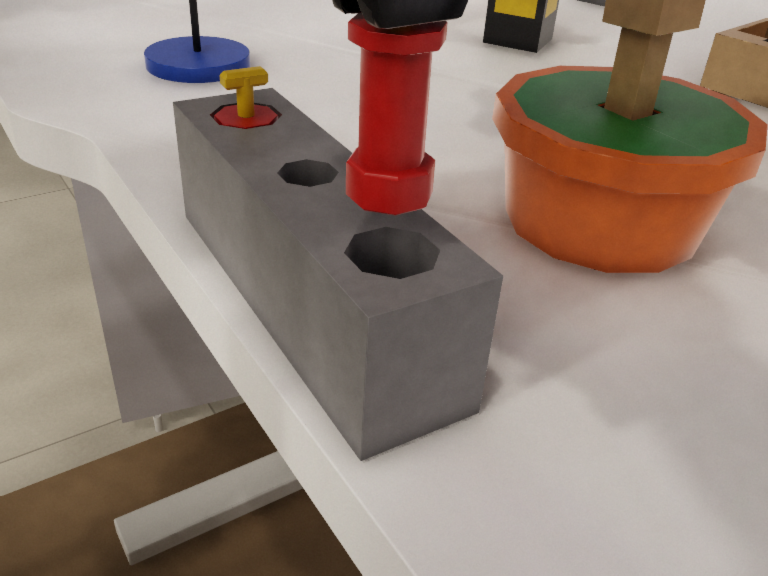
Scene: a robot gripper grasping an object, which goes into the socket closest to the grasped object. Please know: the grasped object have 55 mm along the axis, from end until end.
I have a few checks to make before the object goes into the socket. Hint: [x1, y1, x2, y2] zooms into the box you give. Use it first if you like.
[150, 0, 530, 380]
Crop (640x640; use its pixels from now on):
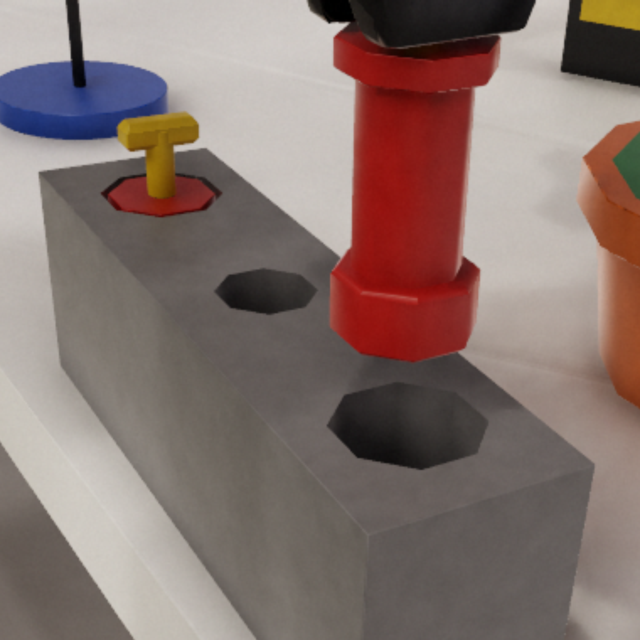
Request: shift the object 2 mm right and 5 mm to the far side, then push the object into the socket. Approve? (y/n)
No. That move goes the wrong way. Move the object 2 mm right and 5 mm to the near side. Then push it straight in.
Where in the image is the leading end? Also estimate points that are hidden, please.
[403, 331]
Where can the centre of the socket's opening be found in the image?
[408, 423]
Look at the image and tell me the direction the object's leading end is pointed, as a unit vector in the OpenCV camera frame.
[-0.04, 0.82, 0.57]
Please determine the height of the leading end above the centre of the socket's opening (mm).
12
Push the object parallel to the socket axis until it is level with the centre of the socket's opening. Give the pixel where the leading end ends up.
[398, 404]
